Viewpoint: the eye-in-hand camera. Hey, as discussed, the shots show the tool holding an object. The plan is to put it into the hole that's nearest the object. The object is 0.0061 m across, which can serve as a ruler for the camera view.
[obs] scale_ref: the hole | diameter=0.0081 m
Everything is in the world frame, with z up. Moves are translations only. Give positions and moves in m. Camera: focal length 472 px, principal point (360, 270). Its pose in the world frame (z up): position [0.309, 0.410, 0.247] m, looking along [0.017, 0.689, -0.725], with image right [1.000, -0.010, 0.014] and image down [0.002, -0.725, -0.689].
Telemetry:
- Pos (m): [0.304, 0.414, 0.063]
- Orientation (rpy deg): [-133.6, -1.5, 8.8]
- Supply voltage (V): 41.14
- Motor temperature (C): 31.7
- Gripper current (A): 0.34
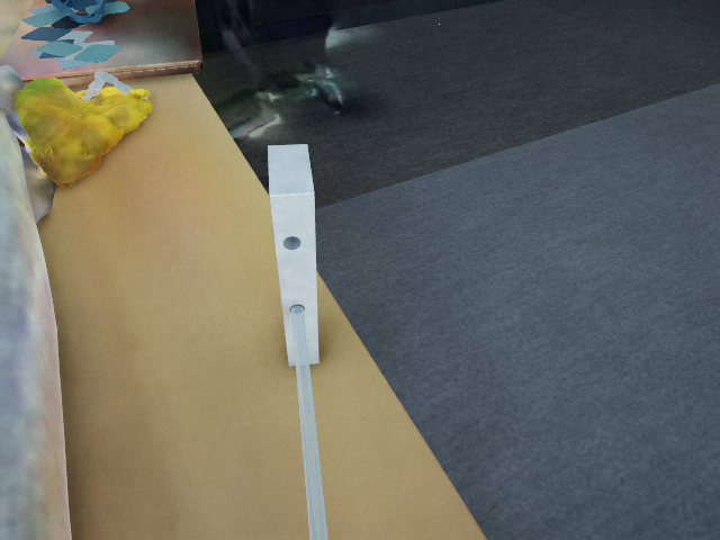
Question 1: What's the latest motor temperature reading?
31.7 C
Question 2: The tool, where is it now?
[0.304, 0.414, 0.063]
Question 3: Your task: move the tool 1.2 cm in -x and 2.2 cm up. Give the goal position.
[0.292, 0.414, 0.085]
